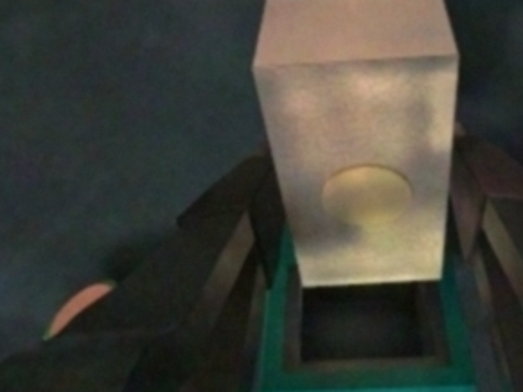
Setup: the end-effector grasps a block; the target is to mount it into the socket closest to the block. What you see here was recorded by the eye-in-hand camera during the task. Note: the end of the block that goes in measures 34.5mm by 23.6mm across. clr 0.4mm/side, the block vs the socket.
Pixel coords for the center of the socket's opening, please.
(364, 312)

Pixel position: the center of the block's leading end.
(370, 242)

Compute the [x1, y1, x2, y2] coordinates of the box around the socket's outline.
[297, 269, 435, 361]

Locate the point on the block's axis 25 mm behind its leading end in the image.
(365, 181)

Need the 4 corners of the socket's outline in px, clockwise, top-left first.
(300, 272), (422, 269), (435, 356), (297, 361)

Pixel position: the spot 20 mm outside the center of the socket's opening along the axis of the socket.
(369, 273)

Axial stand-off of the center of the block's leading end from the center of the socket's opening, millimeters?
17.9 mm

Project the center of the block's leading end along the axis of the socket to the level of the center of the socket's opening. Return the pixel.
(366, 277)

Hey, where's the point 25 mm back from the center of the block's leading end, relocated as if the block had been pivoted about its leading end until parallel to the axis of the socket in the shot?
(377, 181)

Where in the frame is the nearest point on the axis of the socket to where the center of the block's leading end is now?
(368, 277)

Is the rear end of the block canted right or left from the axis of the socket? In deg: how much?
6 degrees left

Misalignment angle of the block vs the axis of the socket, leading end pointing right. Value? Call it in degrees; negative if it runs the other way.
6

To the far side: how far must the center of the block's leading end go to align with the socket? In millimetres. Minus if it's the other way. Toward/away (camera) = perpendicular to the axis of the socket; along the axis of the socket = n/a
-10.1

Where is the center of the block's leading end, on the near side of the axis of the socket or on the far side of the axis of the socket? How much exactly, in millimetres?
10.1 mm to the far side

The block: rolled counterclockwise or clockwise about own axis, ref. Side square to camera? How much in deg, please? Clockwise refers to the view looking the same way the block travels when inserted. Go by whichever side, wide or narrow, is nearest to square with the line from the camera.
1 degree clockwise

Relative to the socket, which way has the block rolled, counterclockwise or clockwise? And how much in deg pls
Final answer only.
1 degree clockwise
